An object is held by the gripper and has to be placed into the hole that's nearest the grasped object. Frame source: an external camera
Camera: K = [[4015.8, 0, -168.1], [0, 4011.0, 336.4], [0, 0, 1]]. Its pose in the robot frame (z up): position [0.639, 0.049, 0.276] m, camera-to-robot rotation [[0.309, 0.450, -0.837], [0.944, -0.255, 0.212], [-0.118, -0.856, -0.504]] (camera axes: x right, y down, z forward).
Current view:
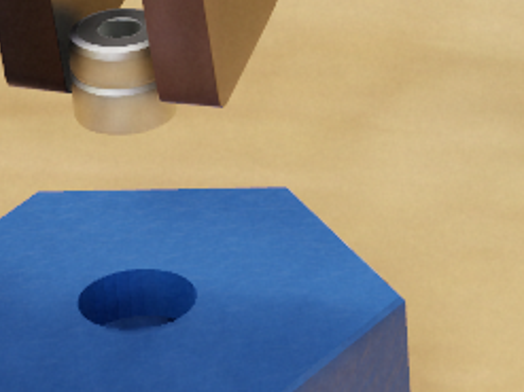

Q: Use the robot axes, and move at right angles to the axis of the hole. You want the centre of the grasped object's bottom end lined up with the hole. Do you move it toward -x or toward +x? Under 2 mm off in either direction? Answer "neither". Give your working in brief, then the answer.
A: Move to the right ≈ -0.6 mm, along [0.33, 0.94, 0.00]
Move further from the camera ≈ 3.3 mm, along [-0.94, 0.33, 0.00]
x: -0.6 × 0.33 + 3.3 × -0.94 = -3.3 mm
Final answer: -x

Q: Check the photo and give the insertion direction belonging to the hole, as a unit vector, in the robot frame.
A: [0.00, 0.00, -1.00]

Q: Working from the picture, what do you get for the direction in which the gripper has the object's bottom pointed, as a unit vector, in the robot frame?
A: [0.00, -0.02, -1.00]

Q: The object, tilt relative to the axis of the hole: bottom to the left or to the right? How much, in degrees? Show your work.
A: Bottom at (125, 112)
10 mm back along its center line: (119, 28)
If it were straight, that would be at (118, 29)
The difference has a component of 1.3 px to the right
At about 9.49 px/mm, that's 1.3 / 9.49 = 0.1 mm
Its top leans asin(0.1 / 10) = 1° that way, so its bottom points to the left
Final answer: 1° left

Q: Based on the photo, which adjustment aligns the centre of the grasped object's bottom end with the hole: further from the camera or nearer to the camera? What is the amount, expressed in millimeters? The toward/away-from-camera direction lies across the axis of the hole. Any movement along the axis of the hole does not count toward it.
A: 3.3 mm further

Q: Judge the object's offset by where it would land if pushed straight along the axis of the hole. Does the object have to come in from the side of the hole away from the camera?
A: No

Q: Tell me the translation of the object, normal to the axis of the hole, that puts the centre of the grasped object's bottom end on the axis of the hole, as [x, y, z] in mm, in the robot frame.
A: [-3.3, 0.5, 0.0]

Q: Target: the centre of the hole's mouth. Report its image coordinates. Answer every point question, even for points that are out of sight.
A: (137, 298)

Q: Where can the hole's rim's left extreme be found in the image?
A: (77, 304)

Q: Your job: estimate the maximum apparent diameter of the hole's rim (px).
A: 120

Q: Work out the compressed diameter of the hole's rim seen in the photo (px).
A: 60

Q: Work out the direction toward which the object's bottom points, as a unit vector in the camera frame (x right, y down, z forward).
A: [0.10, 0.86, 0.50]

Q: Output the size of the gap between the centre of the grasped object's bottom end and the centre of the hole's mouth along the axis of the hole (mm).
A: 25.0

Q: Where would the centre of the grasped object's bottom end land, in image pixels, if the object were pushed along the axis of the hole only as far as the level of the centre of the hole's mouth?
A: (144, 313)
